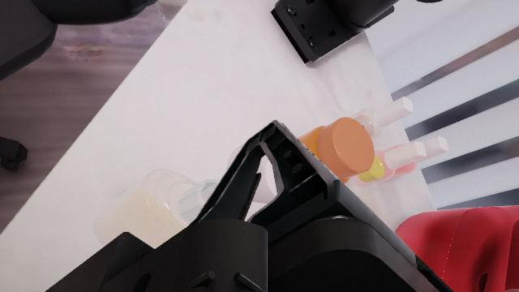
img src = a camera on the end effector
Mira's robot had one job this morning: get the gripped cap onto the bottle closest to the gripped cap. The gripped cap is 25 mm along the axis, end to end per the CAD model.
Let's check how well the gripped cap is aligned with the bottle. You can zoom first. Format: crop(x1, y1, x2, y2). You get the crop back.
crop(140, 70, 330, 260)
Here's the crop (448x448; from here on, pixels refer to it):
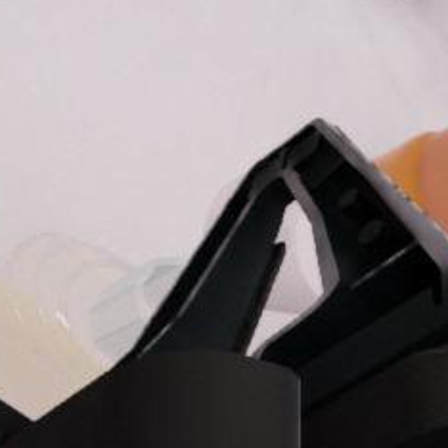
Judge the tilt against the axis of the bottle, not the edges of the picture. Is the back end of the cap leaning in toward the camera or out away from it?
toward
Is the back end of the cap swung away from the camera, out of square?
No
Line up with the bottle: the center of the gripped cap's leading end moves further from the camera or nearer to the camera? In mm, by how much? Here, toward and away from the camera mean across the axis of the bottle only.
Further, 5 mm
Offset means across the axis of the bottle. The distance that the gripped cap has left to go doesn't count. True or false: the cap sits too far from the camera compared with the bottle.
False
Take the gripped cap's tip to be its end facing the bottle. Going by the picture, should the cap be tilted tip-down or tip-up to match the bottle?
tip-down
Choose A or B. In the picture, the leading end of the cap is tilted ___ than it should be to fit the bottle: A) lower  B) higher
B
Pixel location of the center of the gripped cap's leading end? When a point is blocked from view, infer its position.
(263, 239)
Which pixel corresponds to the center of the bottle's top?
(174, 298)
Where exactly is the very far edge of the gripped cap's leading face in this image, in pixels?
(316, 215)
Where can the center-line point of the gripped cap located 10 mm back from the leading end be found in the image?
(300, 239)
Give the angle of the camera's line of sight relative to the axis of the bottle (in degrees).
33°
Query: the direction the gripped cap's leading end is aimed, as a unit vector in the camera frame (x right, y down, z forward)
[-0.54, 0.05, 0.84]
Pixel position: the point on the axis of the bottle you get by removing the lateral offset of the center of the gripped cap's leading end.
(290, 239)
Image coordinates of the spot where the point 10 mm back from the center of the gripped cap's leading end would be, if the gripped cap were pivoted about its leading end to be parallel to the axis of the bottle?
(302, 219)
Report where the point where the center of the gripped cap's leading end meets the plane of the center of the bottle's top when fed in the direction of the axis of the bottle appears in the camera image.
(150, 299)
